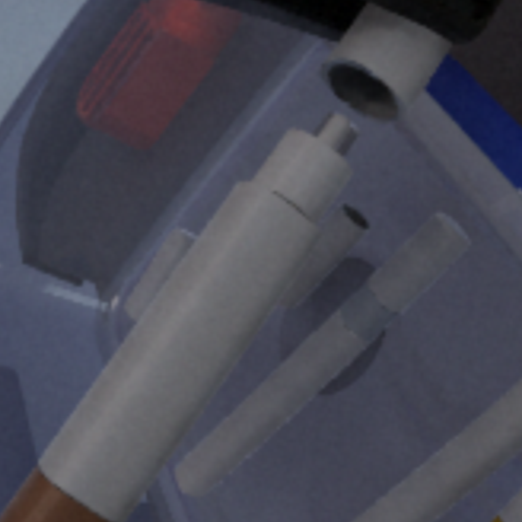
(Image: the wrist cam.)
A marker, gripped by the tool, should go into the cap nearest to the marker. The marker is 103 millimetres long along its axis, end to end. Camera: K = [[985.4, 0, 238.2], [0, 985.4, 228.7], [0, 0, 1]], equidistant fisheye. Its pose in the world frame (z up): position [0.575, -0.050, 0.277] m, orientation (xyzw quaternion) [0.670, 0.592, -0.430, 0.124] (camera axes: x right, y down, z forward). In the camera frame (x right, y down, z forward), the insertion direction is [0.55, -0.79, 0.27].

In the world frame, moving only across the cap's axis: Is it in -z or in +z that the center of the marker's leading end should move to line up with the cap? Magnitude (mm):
0 mm

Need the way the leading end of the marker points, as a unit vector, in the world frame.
[-0.84, 0.49, -0.24]

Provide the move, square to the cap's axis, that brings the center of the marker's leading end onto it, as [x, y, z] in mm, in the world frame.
[0.0, 0.0, 0.0]

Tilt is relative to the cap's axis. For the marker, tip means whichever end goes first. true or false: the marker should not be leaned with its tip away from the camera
false

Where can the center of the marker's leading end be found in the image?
(345, 116)

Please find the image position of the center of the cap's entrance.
(362, 92)

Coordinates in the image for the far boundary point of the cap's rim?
(352, 106)

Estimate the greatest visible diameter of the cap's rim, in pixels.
81 px

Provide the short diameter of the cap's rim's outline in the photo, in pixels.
35 px

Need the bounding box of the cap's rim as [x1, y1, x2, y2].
[328, 64, 398, 119]

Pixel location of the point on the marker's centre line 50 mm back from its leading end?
(125, 428)

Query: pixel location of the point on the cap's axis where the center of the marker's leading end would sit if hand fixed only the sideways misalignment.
(345, 117)

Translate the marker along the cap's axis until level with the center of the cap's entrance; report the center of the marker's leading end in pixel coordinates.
(362, 92)
